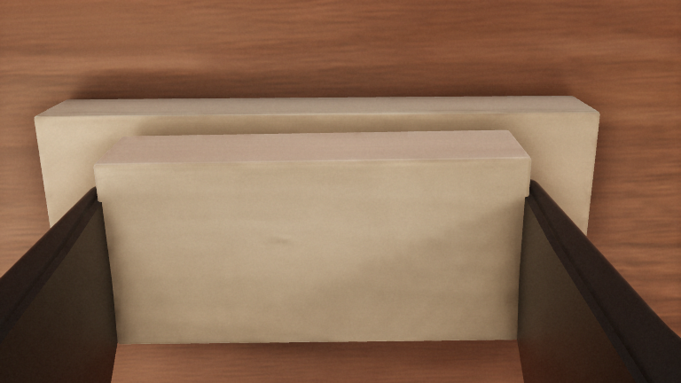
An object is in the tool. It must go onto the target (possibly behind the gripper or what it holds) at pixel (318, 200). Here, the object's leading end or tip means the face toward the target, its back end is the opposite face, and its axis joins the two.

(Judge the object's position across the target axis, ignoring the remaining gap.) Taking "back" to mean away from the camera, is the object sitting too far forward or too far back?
too far back
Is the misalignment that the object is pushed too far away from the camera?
Yes
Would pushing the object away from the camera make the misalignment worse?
Yes
